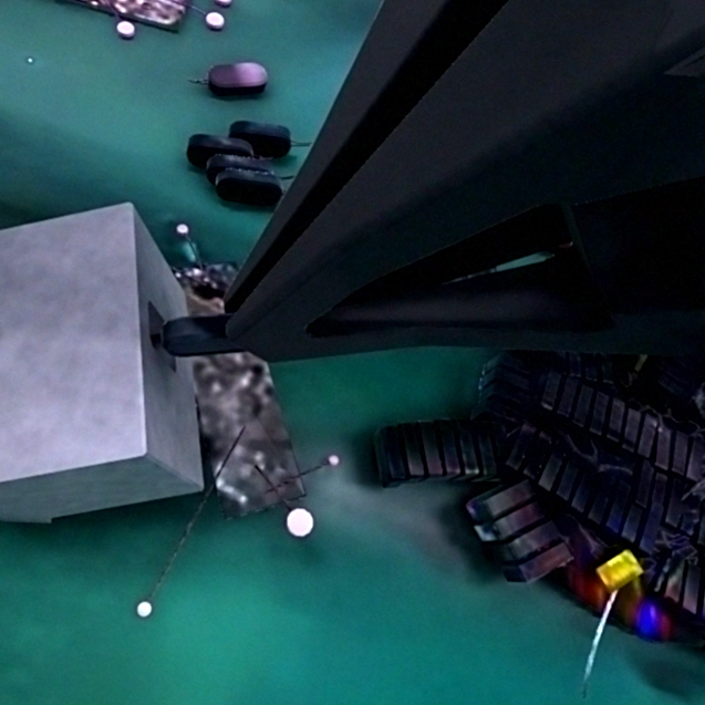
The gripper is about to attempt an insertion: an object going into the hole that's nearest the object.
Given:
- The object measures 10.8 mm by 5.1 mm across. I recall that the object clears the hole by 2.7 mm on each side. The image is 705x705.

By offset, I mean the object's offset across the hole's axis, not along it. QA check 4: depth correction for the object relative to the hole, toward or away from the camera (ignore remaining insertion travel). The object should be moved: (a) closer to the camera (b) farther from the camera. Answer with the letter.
b
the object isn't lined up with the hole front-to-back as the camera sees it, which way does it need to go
back, away from the camera
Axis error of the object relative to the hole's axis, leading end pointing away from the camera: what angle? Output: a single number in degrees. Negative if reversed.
-9
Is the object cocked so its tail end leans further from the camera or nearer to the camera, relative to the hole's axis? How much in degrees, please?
Further, 9°
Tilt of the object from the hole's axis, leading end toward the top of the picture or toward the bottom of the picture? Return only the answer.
Up
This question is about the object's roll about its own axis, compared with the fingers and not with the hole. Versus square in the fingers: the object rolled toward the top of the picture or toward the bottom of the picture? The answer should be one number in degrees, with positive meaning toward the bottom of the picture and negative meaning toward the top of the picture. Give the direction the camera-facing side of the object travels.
11
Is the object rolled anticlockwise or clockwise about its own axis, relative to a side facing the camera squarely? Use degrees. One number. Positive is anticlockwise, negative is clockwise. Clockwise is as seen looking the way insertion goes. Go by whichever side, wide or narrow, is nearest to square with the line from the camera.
-23
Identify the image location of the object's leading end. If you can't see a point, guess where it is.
(161, 339)
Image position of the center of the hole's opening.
(163, 338)
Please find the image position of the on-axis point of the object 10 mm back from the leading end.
(211, 335)
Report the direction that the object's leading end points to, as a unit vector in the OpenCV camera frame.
[-0.99, 0.09, -0.11]
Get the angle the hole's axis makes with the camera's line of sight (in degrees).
75°
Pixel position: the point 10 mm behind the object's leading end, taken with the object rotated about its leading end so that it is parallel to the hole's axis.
(209, 329)
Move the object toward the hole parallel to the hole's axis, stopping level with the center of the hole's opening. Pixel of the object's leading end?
(159, 339)
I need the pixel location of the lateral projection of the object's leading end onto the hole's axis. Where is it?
(165, 337)
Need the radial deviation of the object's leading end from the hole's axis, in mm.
2.6 mm
